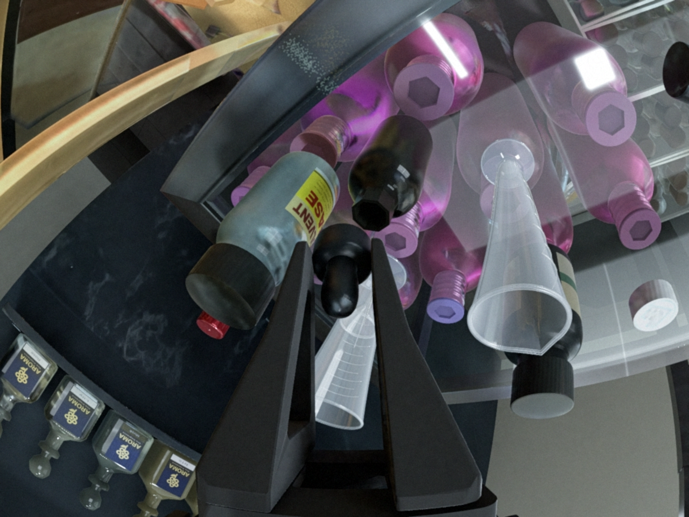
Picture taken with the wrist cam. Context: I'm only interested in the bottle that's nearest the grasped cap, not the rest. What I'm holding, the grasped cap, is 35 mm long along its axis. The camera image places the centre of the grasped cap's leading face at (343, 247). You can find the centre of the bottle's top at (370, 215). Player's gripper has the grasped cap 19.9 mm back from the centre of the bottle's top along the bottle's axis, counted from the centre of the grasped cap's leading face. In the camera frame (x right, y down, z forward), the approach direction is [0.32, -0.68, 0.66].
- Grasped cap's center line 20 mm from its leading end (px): (340, 280)
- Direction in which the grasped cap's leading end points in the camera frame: [0.04, -0.58, 0.82]
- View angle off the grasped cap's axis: 33°
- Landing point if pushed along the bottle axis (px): (358, 216)
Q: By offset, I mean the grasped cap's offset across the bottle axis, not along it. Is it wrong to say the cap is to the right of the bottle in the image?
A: Yes
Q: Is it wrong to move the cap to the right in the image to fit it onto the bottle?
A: No
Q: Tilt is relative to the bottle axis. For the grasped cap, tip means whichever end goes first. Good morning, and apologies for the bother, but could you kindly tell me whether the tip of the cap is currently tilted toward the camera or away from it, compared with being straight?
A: Away
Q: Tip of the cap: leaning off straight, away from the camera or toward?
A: Away
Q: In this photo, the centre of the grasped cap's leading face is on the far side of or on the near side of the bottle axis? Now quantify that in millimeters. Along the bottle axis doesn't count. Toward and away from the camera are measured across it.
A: Far side, 2.9 mm
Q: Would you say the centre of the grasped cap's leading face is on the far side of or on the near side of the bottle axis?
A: Far side
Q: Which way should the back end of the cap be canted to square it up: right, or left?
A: It should be canted left.
